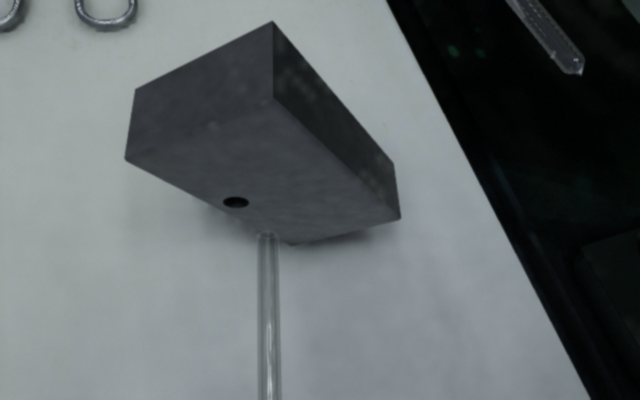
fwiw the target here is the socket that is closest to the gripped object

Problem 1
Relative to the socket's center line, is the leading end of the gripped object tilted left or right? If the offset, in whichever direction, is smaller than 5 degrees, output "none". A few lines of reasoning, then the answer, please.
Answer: Leading end at [267, 234]
30 mm back along its center line: [268, 333]
If it were straight, that would be at [267, 333]
The difference has a component of 1.4 px right
At about 3.53 px/mm, that's 1.4 / 3.53 = 0.4 mm
Its back end leans asin(0.4 / 30) = 1° that way, so its leading end points left
Answer: none
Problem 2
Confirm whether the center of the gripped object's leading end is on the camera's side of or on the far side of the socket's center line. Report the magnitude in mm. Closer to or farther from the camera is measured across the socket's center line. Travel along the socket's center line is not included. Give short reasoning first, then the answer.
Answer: Leading end at [267, 234], socket at [236, 202]
Gap along the axis ≈ 10.7 mm
Pushed straight in, it lands at [267, 204]
Its miss has a component of 1.1 px away from the camera
Scale that way ≈ 1.34 px/mm
Offset = 1.1 / 1.34 = 0.8 mm
Answer: far side, 0.8 mm
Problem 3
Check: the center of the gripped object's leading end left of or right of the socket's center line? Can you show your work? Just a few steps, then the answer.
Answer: Leading end at [267, 234], socket at [236, 202]
Gap along the axis ≈ 10.7 mm
Pushed straight in, it lands at [267, 204]
Its miss has a component of 31.6 px right
Scale that way ≈ 3.15 px/mm
Offset = 31.6 / 3.15 = 10.0 mm
Answer: right
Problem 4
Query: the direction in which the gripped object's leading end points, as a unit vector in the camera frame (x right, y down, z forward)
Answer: [-0.06, -0.90, 0.43]
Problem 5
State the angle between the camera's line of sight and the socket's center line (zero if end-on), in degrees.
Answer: 64 degrees
